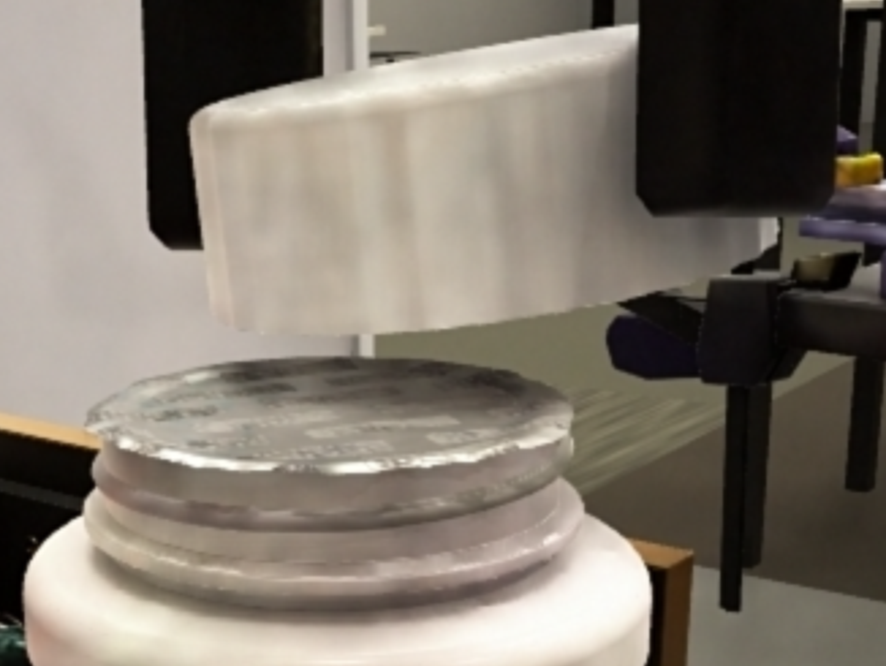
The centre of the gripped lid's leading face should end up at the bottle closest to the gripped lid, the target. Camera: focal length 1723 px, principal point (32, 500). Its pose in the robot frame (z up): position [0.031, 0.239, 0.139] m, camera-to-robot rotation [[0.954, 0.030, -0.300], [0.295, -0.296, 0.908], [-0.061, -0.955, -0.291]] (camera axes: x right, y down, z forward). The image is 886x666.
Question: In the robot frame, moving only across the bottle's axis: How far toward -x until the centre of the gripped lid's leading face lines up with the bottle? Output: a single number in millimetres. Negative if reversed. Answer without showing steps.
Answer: 11.3
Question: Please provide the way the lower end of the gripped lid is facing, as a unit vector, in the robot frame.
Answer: [0.12, 0.00, -0.99]
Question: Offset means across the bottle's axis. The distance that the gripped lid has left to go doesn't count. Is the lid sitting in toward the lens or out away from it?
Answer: out
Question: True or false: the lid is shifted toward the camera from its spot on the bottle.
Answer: False
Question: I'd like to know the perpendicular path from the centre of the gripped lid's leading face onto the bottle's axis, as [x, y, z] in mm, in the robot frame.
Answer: [-11.3, -24.8, 0.0]
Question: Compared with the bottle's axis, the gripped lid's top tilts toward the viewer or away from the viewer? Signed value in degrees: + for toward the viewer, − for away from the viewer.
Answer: -1
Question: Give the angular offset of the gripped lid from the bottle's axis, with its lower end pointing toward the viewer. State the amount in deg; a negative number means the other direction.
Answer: 1
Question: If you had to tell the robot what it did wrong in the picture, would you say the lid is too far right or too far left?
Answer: I'd say it's too far right.
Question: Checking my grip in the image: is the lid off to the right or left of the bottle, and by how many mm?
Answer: Right, 13.5 mm
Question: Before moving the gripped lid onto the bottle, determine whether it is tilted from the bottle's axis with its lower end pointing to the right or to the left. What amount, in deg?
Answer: right, 7°
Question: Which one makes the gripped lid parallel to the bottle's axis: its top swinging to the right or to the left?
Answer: right
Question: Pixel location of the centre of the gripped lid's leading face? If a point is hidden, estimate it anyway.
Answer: (483, 271)
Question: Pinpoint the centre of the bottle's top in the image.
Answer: (327, 400)
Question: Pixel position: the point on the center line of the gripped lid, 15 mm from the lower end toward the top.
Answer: (464, 111)
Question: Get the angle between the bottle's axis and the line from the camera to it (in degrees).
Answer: 76°
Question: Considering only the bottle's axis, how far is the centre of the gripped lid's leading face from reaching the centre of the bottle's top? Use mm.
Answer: 6.4 mm
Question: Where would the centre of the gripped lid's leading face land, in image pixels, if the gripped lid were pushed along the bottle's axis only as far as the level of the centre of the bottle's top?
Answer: (482, 338)
